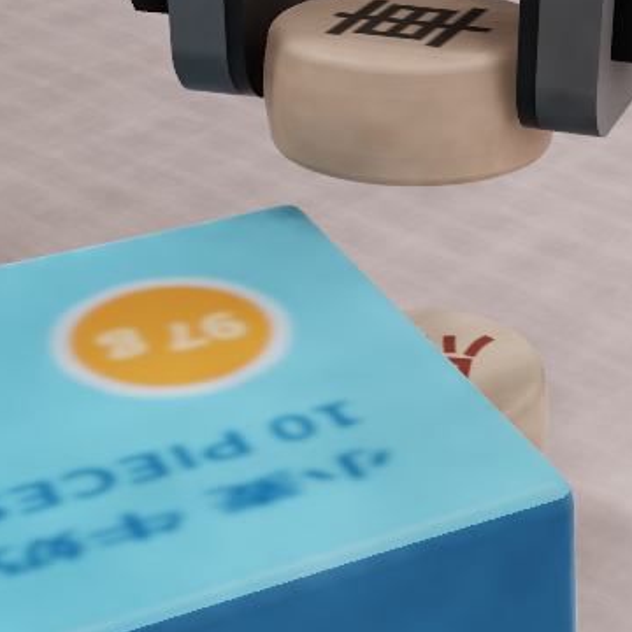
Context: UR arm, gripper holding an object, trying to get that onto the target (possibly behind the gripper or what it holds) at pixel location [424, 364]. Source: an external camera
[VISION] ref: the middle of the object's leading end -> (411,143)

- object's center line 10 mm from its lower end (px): (412,28)
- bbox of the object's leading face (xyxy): [270, 100, 552, 190]
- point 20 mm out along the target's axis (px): (425,183)
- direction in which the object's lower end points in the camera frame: [-0.01, 0.87, 0.50]
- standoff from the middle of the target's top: 30.1 mm
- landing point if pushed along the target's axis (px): (411,434)
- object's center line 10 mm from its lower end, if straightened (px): (411,32)
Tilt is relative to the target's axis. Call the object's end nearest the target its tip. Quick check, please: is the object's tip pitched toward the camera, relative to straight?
Yes
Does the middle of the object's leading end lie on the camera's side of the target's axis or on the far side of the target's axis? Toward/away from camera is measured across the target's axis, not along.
camera's side
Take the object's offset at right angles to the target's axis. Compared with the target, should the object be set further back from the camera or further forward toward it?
Further back
